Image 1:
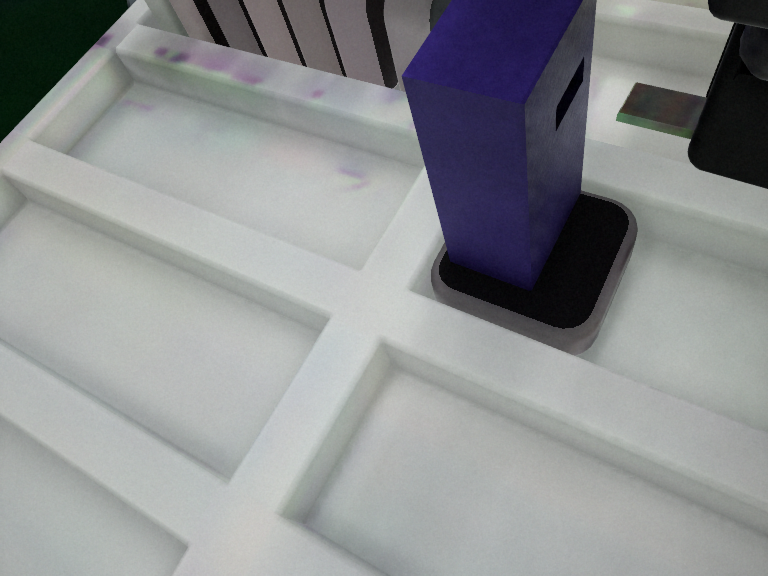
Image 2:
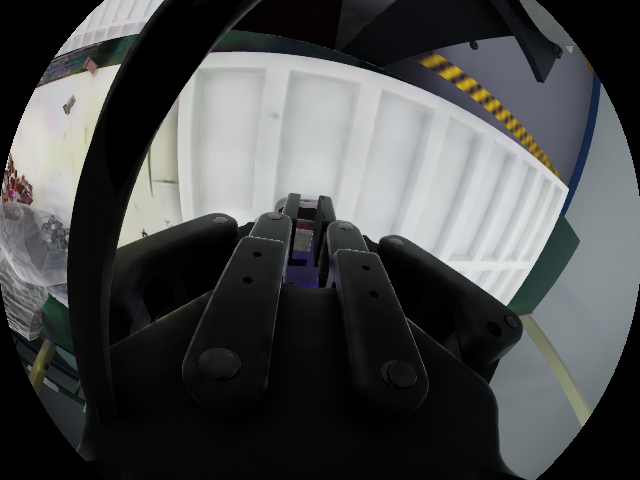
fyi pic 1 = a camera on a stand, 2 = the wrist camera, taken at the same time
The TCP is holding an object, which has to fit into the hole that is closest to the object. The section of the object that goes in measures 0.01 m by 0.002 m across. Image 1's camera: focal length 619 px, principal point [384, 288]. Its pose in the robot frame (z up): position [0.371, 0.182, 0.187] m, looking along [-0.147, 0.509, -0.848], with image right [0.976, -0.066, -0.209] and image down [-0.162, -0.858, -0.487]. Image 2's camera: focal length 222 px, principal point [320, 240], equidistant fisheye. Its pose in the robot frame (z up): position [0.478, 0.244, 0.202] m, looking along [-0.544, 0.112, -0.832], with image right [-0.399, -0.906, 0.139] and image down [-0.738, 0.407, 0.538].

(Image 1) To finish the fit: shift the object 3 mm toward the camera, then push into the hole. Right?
Not yet. That move goes the wrong way. Twist the object 7 degrees counterclockwise, as seen from its rear end. Shift the object 3 mm away from the camera. Then push it straight in.
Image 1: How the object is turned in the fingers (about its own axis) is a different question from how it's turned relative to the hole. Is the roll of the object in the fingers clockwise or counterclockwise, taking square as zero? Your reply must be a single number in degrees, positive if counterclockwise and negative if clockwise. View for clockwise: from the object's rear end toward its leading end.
1
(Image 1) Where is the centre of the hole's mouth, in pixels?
[570, 93]
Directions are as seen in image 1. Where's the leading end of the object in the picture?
[625, 100]
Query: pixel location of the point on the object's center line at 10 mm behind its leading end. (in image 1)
[678, 113]
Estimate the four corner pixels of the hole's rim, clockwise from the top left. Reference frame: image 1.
[584, 54], [582, 80], [555, 132], [556, 108]
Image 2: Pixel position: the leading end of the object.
[301, 250]
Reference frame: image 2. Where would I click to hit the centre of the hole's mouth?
[296, 262]
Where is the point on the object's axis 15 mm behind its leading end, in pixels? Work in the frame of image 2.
[304, 228]
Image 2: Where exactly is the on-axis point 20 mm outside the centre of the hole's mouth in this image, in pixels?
[300, 235]
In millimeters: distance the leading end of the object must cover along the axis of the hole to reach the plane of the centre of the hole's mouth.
12 mm
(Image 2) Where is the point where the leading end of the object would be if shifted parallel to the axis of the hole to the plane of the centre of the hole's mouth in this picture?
[298, 265]
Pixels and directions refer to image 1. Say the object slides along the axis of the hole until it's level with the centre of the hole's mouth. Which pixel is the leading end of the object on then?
[568, 88]
